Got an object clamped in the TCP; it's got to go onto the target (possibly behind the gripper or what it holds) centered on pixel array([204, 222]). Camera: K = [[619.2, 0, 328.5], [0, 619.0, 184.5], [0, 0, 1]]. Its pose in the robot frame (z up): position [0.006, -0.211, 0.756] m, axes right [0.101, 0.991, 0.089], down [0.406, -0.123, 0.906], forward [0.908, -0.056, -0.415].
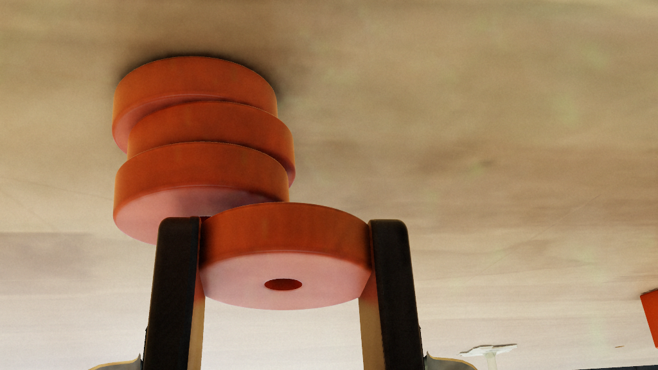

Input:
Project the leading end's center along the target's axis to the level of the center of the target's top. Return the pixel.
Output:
(283, 211)
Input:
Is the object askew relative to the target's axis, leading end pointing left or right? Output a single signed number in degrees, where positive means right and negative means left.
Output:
4.0
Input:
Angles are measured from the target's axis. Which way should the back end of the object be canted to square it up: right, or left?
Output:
It should be canted right.
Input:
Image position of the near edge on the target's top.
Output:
(197, 185)
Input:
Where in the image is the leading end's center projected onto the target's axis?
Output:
(204, 249)
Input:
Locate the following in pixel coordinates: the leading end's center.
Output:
(285, 238)
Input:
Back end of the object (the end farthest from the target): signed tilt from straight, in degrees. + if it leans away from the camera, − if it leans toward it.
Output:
-2.4°
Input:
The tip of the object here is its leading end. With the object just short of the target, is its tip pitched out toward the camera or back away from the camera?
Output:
Back away from the camera
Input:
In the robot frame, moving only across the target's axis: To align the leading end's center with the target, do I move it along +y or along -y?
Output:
-y
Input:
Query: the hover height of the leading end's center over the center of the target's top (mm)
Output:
6.0
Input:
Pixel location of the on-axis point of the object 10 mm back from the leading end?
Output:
(284, 284)
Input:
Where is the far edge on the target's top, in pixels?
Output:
(209, 251)
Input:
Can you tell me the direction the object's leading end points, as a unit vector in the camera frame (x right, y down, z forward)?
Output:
[-0.02, -0.89, 0.46]
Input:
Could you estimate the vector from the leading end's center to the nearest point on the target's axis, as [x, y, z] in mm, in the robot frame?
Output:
[1.0, -17.3, 0.0]
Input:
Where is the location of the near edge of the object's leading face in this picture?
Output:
(290, 198)
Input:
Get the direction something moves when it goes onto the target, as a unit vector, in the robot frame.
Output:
[0.00, 0.00, -1.00]
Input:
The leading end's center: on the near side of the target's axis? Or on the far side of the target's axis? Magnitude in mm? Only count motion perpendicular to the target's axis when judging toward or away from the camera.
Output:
4.6 mm to the near side
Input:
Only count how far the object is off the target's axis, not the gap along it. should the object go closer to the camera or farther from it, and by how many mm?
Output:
farther from the camera, 4.6 mm
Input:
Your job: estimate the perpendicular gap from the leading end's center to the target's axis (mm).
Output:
17.3
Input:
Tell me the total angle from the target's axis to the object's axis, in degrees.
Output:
4.7
